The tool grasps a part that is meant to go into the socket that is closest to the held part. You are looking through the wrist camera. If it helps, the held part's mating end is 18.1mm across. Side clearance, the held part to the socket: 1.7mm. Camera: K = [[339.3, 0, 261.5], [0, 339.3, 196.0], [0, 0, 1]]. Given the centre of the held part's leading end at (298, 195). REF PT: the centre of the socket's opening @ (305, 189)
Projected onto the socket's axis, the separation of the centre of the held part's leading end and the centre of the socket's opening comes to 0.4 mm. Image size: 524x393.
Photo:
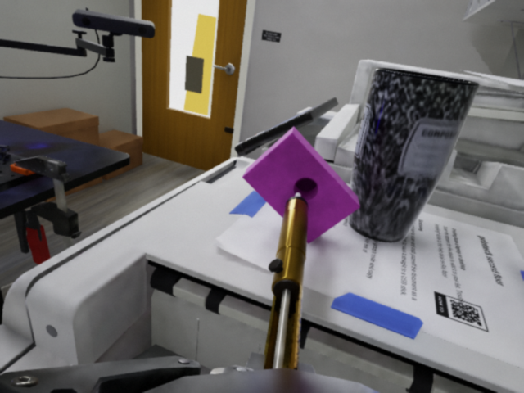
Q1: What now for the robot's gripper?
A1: Swing the part's back end 3° toward the camera, pivoting on its leading end. Move the part 6.2 mm right and 6.1 mm toward the camera. Then guide it straight in.
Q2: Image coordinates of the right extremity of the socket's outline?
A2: (317, 190)
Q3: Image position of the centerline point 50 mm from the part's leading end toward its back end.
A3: (294, 224)
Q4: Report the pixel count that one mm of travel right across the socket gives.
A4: 1.1
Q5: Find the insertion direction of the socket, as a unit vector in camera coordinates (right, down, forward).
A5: [0.14, -0.41, 0.90]
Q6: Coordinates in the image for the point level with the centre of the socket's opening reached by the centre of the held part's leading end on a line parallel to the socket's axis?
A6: (298, 194)
